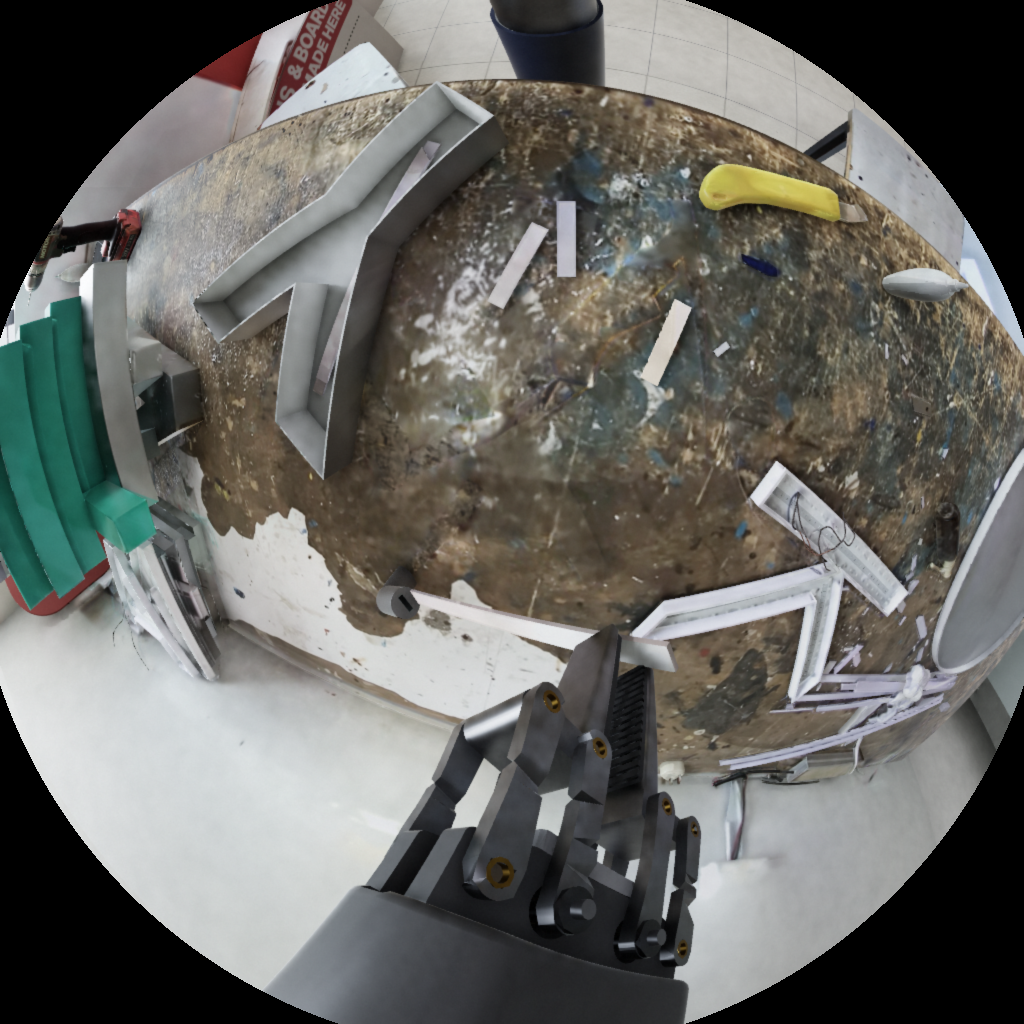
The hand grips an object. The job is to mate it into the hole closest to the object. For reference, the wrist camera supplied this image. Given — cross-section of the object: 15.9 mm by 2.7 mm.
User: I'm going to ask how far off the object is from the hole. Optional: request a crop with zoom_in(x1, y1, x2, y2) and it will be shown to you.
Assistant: zoom_in(380, 540, 480, 640)
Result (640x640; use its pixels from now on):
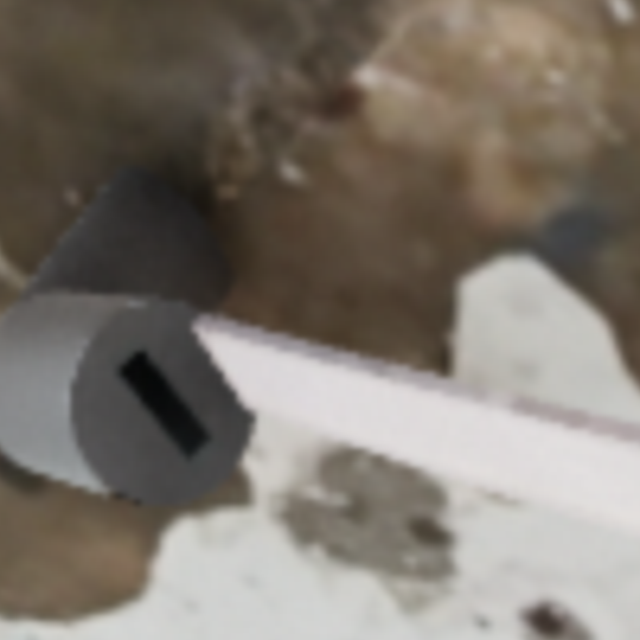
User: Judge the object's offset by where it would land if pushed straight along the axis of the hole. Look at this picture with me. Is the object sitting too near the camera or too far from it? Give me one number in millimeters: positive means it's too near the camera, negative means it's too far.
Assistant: -2 mm
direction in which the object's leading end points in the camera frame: [-0.58, 0.09, 0.81]
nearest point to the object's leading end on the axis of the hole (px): (206, 412)
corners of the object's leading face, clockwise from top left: (190, 324), (204, 314), (260, 397), (247, 408)
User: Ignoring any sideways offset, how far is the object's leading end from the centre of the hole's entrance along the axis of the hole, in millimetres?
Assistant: Unclear at this size: about 0 to 31 mm. A closer look would help.
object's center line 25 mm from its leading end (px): (288, 380)
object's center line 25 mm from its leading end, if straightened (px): (294, 371)
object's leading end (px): (225, 361)
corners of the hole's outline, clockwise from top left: (117, 370), (141, 348), (212, 437), (188, 459)
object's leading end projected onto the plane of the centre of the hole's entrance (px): (183, 355)
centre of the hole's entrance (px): (164, 404)
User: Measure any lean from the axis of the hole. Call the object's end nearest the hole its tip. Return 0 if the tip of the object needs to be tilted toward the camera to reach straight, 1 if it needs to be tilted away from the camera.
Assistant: 0
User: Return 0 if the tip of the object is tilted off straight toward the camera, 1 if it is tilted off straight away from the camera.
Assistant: 1
